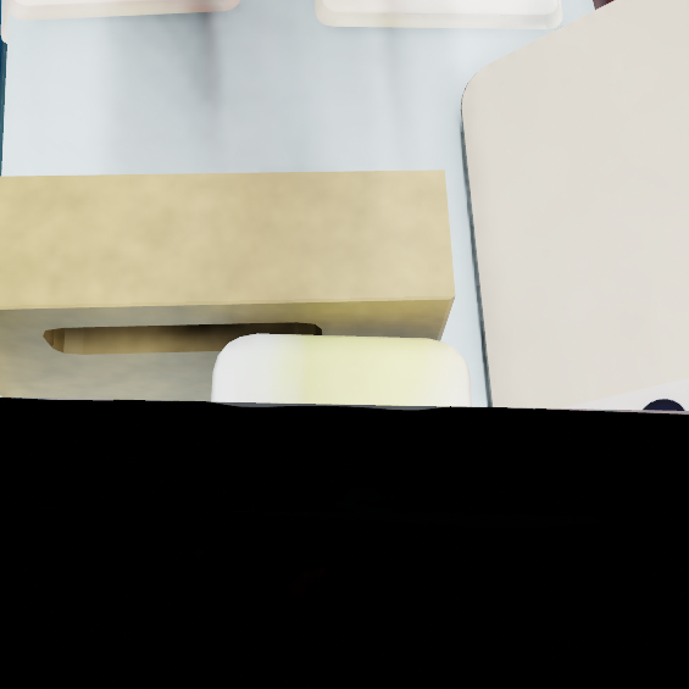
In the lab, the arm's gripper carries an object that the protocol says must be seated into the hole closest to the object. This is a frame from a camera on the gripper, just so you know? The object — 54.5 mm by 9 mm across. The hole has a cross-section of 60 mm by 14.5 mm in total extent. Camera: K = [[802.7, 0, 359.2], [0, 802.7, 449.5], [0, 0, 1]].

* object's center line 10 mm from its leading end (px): (342, 382)
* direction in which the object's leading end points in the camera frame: [0.01, -0.96, 0.28]
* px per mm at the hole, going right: 4.6
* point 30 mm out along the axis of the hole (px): (183, 470)
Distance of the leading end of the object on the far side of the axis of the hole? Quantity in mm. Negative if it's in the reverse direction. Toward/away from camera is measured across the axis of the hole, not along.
-6.6
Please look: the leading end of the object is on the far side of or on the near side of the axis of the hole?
near side
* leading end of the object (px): (343, 339)
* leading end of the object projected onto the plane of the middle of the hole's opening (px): (342, 327)
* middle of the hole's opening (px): (186, 338)
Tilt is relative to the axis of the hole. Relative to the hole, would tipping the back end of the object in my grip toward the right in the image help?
Yes
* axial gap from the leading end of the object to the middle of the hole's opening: 2.9 mm
